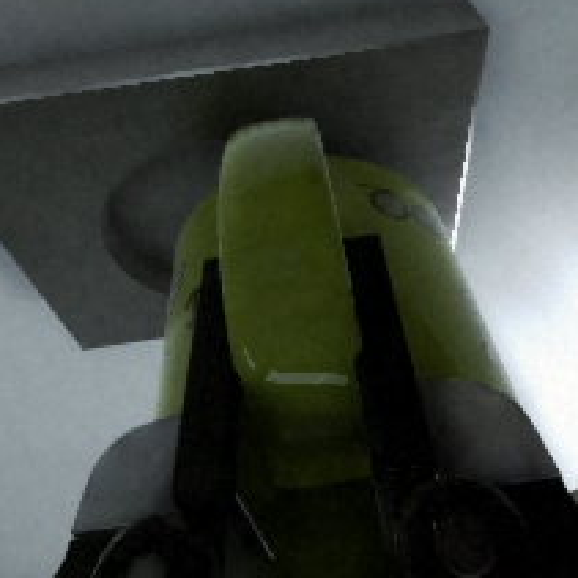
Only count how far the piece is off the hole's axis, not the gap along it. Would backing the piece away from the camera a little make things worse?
No
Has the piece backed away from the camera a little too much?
No
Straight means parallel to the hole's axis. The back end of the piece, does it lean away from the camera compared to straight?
No
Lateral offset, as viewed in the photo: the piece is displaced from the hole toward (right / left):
Right
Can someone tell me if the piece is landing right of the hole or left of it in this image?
It's landing right of it.
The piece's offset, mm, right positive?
27 mm
